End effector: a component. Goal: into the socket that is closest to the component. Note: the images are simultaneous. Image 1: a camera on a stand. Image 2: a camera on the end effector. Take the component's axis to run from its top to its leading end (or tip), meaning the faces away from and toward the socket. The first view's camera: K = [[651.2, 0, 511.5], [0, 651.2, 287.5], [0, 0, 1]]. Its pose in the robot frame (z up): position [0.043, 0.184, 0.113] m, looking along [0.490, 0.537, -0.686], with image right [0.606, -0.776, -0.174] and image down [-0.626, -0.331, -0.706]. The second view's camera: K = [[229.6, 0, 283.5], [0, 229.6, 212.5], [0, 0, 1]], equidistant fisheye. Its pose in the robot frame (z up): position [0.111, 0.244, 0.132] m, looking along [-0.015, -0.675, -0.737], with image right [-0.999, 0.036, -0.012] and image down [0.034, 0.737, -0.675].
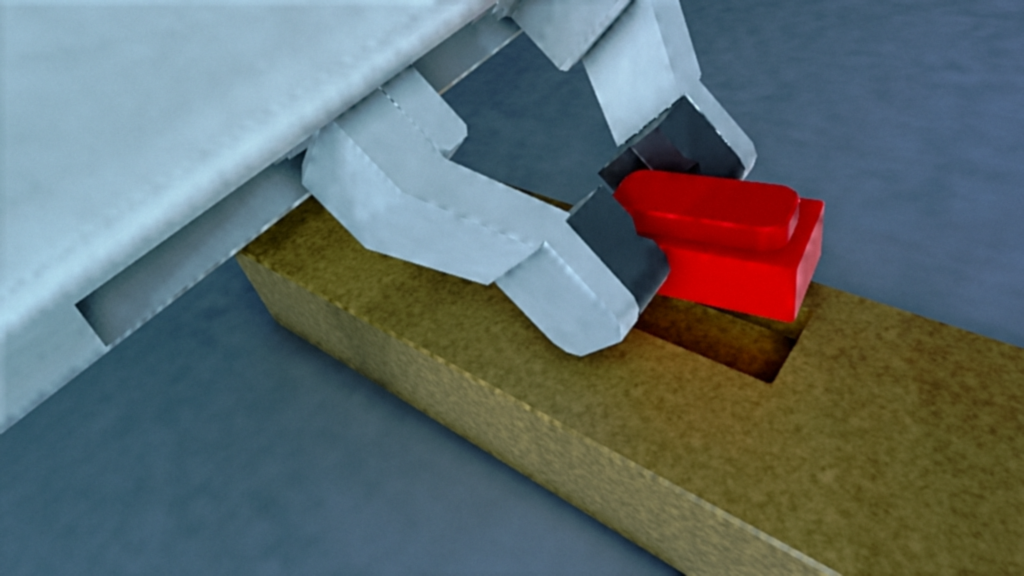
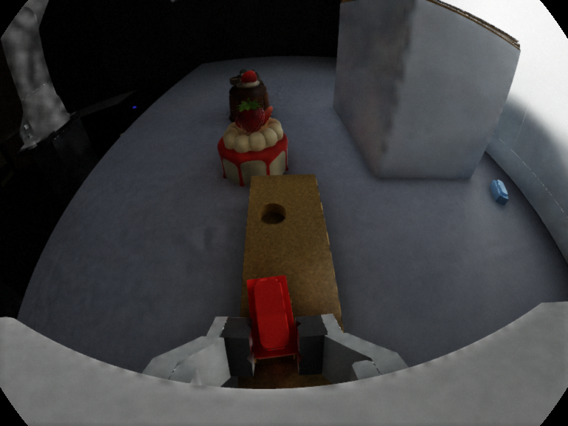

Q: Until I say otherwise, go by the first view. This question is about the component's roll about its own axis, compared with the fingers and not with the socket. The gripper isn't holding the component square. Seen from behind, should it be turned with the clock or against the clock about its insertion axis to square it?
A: It should be turned with the clock.
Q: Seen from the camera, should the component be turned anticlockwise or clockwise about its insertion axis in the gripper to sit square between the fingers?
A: Clockwise
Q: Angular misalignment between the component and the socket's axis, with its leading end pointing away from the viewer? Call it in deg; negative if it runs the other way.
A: -1
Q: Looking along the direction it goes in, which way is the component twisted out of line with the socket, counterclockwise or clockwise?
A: It's twisted 7° counterclockwise out of line.
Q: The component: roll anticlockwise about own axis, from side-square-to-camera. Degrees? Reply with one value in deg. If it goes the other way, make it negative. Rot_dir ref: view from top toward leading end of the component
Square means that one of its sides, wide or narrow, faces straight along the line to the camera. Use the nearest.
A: -22
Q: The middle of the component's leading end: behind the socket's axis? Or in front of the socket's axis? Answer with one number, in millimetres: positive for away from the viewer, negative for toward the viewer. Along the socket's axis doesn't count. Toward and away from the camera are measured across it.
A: 0
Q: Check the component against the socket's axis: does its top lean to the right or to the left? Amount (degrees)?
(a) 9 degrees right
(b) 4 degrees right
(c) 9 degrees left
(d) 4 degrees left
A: d
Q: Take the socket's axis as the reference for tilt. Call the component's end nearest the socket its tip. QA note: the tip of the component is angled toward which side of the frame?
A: Right
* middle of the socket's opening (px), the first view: (698, 310)
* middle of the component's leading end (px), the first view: (704, 267)
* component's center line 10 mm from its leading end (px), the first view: (701, 218)
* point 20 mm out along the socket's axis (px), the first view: (701, 221)
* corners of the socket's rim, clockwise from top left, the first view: (640, 251), (814, 311), (771, 384), (590, 309)
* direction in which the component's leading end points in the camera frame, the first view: [0.24, 0.72, 0.65]
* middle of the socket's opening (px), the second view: (273, 328)
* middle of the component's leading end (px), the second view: (272, 320)
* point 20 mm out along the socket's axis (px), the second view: (270, 316)
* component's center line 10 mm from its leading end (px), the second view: (271, 315)
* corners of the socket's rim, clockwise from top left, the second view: (254, 295), (291, 294), (294, 362), (253, 363)
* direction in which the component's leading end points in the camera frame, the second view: [0.00, 0.62, 0.79]
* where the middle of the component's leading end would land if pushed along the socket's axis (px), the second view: (273, 326)
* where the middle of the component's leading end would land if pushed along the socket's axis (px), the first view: (702, 312)
